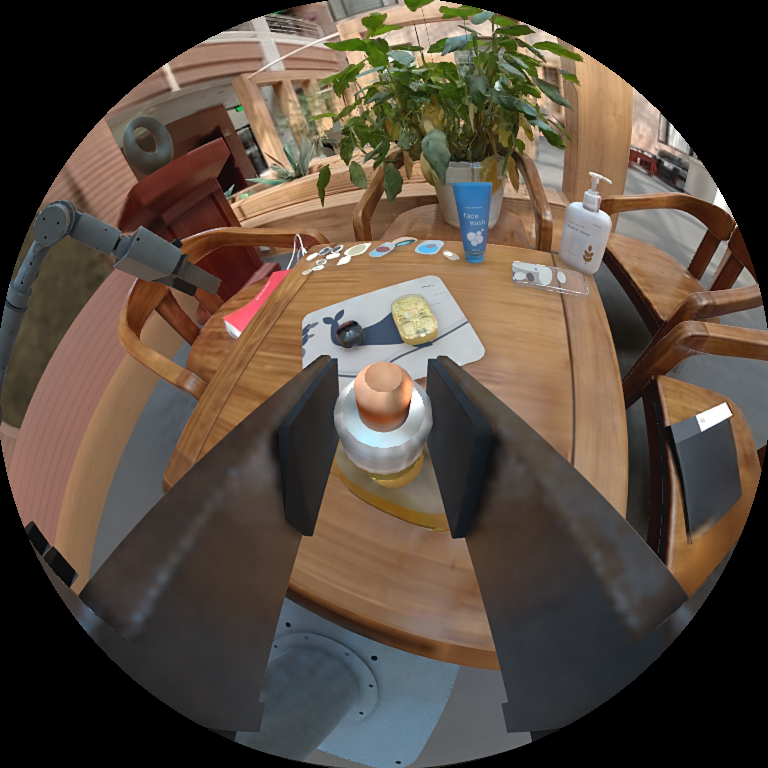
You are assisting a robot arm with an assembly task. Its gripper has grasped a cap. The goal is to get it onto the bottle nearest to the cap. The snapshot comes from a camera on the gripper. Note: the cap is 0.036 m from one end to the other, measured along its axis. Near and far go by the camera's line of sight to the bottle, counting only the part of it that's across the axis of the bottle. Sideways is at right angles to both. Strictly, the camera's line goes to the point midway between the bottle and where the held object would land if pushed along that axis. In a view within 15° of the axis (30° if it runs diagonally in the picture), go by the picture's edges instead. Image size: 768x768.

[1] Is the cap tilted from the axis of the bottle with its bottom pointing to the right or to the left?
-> left
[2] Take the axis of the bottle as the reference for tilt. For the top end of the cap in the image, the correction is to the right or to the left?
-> left
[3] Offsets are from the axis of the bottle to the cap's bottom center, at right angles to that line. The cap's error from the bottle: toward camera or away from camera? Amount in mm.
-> Away from camera, 3 mm.
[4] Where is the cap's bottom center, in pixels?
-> (383, 433)
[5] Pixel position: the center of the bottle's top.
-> (387, 448)
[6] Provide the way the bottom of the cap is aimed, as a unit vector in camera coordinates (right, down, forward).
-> [0.00, 0.55, 0.84]
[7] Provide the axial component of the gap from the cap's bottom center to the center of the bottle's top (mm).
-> 6 mm
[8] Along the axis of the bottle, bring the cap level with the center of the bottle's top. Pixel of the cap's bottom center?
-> (386, 438)
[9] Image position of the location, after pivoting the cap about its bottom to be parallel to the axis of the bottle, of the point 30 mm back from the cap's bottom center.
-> (359, 392)
